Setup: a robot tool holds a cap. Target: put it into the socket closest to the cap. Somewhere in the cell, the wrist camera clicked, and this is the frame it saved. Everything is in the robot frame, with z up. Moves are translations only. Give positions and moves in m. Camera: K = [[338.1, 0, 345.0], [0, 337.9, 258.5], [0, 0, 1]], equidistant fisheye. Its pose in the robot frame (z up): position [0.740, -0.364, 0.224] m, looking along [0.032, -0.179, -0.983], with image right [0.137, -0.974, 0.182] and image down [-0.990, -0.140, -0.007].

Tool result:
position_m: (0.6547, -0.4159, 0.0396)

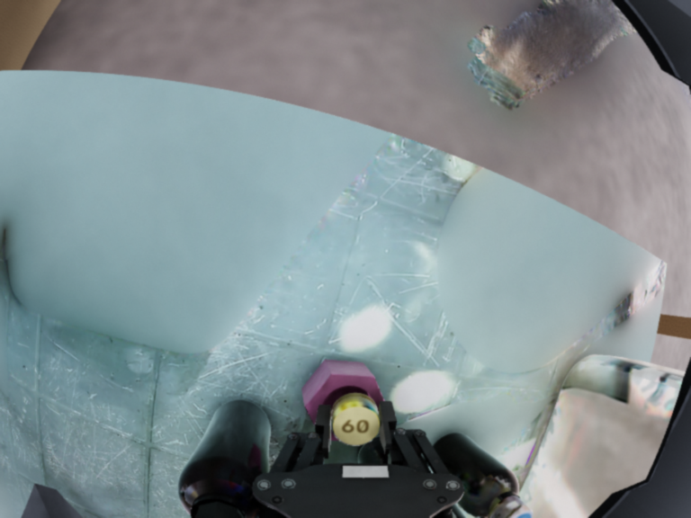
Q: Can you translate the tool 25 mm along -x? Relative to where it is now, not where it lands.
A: (-0.0250, 0.0000, 0.0000)
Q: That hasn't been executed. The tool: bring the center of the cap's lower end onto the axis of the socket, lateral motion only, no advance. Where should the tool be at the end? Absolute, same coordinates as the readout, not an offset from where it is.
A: (0.6542, -0.4128, 0.0396)
